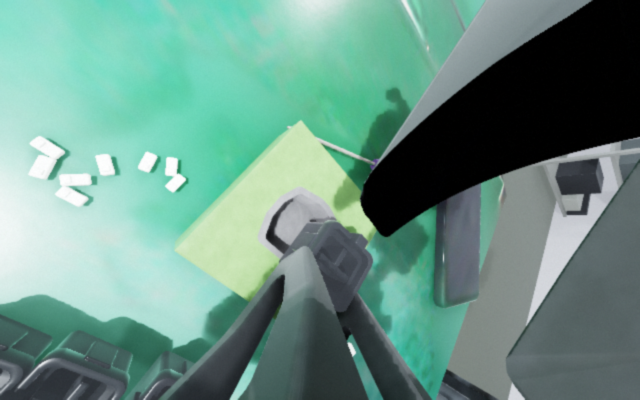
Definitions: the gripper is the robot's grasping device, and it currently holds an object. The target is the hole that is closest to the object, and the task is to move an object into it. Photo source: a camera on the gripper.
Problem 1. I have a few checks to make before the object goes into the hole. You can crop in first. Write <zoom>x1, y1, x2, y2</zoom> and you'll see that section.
<zoom>220, 150, 420, 350</zoom>
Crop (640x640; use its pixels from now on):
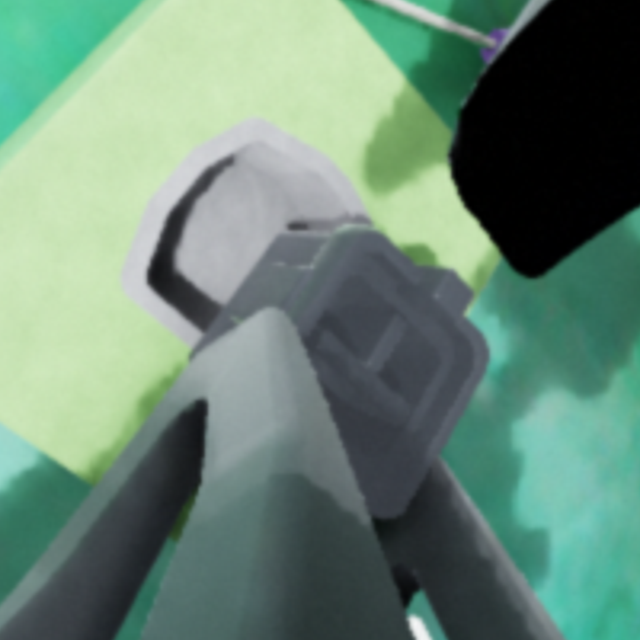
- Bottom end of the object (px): (293, 344)
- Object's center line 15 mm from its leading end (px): (347, 361)
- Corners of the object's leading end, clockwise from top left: (282, 223), (391, 327), (305, 465), (177, 364)
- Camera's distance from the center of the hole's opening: 11.8 cm
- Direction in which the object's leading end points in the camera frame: [-0.52, 0.05, 0.85]
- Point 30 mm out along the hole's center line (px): (380, 283)
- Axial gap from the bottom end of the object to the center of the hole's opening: 2 mm
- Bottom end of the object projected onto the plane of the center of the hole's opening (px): (286, 342)
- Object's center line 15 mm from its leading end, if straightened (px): (347, 362)
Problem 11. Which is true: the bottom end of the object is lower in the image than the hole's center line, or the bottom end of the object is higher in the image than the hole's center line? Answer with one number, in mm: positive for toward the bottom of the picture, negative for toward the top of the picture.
11
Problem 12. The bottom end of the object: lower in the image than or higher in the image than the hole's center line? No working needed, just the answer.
Lower
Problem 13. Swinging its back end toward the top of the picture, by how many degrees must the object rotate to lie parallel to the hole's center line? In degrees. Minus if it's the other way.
0
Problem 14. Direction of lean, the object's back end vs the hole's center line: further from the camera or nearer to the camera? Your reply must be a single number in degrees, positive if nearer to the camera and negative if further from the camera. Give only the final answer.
0
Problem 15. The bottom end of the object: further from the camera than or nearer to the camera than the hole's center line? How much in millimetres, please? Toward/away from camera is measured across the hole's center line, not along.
7 mm further
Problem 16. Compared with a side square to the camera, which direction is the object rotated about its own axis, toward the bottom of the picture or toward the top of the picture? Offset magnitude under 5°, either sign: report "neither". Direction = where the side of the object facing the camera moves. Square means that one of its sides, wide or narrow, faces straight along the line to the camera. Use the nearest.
Up
